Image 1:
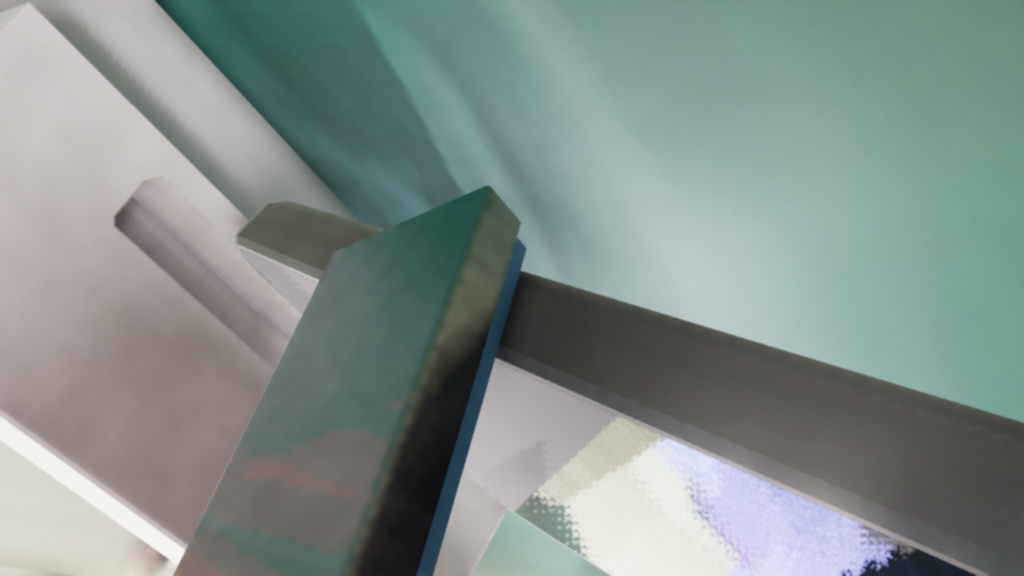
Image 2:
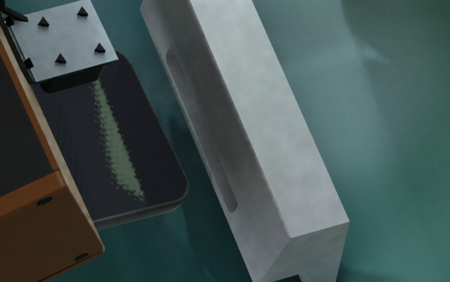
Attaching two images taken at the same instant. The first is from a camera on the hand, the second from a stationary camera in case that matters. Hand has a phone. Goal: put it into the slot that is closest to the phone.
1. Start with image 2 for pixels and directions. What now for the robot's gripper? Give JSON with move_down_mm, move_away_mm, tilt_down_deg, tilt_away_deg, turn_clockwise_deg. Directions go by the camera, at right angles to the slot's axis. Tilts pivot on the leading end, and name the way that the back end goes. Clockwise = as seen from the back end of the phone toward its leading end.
{"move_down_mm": 6.6, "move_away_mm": -7.2, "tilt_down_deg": 1, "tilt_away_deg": 14, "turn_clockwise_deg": -1}
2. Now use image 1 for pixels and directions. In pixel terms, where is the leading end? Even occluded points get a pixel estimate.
[386, 359]
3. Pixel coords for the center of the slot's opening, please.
[289, 341]
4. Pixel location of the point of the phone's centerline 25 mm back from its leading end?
[451, 393]
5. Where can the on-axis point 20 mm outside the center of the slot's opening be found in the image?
[353, 349]
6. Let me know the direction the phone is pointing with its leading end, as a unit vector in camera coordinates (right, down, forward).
[-0.52, -0.17, 0.84]
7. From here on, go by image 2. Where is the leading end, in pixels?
[155, 125]
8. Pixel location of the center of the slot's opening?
[200, 129]
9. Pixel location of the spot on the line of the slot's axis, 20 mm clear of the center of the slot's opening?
[159, 139]
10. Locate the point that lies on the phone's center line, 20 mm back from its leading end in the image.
[118, 133]
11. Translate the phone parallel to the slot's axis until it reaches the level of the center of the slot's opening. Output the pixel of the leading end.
[191, 116]
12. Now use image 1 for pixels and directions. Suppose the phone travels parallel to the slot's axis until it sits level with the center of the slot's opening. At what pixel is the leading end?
[331, 352]
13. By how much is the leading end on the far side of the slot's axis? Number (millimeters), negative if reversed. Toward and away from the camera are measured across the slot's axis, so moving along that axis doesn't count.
10
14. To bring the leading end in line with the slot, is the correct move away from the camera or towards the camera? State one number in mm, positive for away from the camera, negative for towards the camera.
-10
